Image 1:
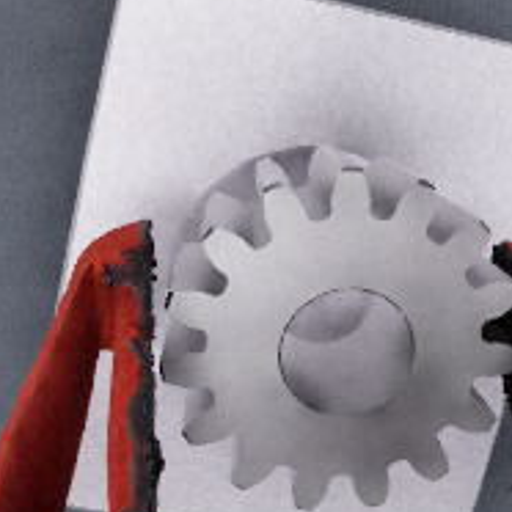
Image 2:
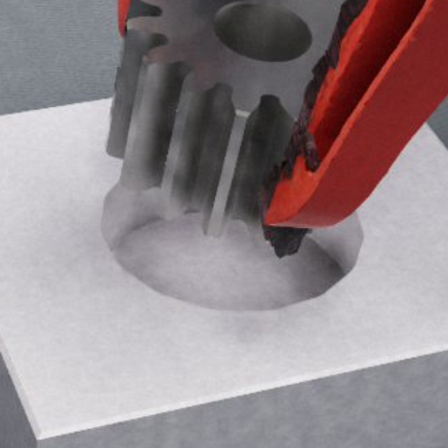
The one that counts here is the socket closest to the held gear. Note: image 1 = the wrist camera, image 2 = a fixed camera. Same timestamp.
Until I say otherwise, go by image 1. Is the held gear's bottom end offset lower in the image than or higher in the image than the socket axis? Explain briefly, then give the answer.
Leading end at (322, 293), socket at (305, 284)
Gap along the axis ≈ 16.1 mm
Pushed straight in, it lands at (299, 271)
Its miss has a component of 13.1 px toward the top of the picture
Scale that way ≈ 5.98 px/mm
Offset = 13.1 / 5.98 = 2.2 mm
So: higher
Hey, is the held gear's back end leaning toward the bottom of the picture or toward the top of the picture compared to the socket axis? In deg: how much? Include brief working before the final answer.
Leading end at (322, 293)
20 mm back along its center line: (340, 337)
If it were straight, that would be at (359, 328)
The difference has a component of 8.4 px toward the bottom of the picture
At about 7.99 px/mm, that's 8.4 / 7.99 = 1.1 mm
Its back end leans asin(1.1 / 20) = 3° that way, so its leading end points toward the top of the picture
So: down, 3°
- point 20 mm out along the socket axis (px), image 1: (334, 313)
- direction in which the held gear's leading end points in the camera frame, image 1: [0.02, -0.02, 1.00]
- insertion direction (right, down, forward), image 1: [-0.09, 0.03, 1.00]
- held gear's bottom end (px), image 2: (232, 154)
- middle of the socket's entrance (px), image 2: (232, 223)
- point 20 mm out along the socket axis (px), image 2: (241, 129)
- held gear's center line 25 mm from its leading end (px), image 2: (261, 33)
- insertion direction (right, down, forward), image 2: [-0.06, 0.76, 0.65]
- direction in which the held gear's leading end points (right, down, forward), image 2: [-0.17, 0.71, 0.69]
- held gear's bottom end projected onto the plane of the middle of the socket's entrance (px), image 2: (224, 230)
